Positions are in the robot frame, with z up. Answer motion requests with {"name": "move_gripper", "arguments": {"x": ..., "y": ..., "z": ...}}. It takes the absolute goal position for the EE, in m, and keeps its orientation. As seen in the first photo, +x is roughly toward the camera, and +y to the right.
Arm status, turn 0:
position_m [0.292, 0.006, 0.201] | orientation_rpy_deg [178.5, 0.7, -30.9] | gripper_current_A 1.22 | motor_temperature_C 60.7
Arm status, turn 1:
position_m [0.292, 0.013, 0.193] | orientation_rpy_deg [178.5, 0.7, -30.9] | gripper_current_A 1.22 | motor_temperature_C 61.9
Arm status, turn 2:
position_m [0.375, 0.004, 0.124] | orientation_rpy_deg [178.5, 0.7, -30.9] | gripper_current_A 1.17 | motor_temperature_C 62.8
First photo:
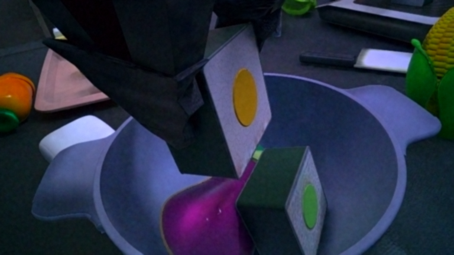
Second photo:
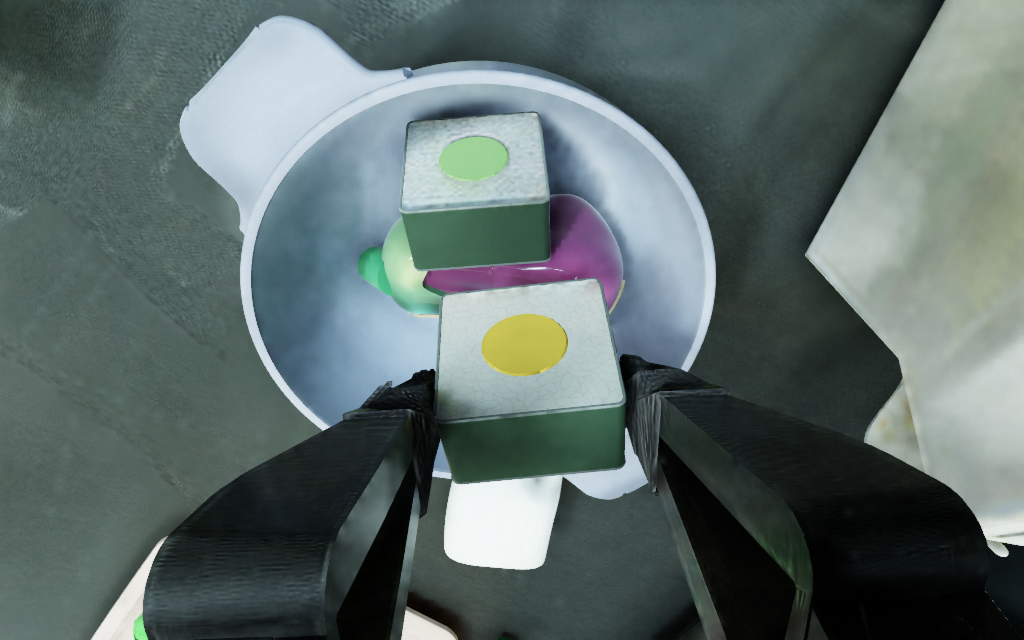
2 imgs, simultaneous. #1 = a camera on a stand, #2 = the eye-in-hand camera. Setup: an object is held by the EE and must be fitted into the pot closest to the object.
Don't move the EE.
{"name": "move_gripper", "arguments": {"x": 0.375, "y": 0.004, "z": 0.124}}
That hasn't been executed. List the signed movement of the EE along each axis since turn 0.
[0.083, -0.002, -0.077]
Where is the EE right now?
[0.375, 0.004, 0.124]
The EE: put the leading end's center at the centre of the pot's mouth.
{"name": "move_gripper", "arguments": {"x": 0.366, "y": 0.008, "z": 0.119}}
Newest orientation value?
[178.5, 0.7, -30.9]
